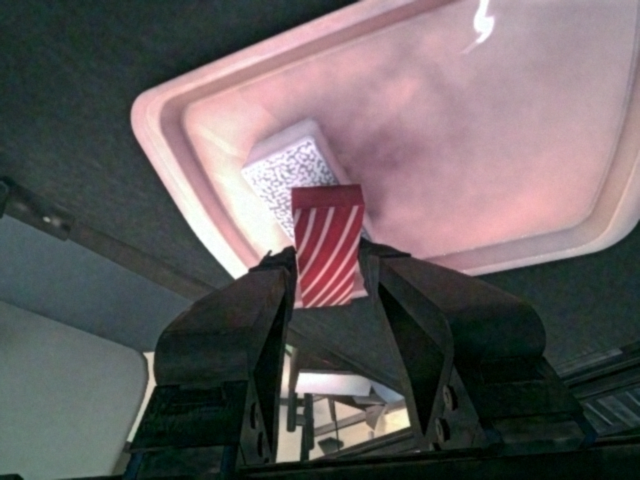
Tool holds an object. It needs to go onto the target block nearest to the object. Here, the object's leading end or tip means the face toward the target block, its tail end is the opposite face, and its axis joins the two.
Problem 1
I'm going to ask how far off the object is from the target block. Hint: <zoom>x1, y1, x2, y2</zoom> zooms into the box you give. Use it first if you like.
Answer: <zoom>180, 100, 440, 360</zoom>
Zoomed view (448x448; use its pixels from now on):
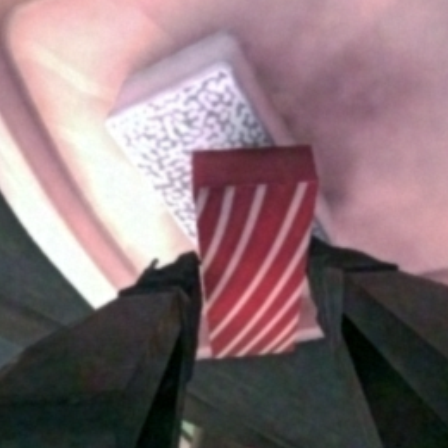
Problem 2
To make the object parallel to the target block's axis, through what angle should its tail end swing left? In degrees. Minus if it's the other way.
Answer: 6
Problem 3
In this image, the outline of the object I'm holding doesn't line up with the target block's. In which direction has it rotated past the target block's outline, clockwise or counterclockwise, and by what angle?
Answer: Clockwise, 27°.
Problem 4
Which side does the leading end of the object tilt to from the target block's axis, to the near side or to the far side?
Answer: near side
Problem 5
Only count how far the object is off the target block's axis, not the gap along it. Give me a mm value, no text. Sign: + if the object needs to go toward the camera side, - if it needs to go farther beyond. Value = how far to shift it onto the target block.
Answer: 4
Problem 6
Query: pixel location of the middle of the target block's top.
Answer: (230,201)
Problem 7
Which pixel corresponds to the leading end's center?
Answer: (250,251)
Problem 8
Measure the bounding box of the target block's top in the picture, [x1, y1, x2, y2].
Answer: [96, 60, 342, 302]
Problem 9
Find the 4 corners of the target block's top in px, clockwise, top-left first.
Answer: (96,125), (226,60), (342,265), (233,302)
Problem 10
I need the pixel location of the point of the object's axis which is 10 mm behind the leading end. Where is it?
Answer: (253,284)
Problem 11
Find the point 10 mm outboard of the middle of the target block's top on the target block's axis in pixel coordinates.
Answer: (228,225)
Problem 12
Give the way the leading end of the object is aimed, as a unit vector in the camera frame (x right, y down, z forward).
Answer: [-0.06, -0.81, 0.59]
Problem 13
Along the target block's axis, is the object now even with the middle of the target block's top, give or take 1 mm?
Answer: no
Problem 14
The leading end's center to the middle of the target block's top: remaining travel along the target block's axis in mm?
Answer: 15 mm
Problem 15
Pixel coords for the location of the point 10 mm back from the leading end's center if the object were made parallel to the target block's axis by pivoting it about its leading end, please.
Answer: (249,278)
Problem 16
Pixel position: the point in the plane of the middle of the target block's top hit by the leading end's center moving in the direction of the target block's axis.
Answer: (252,214)
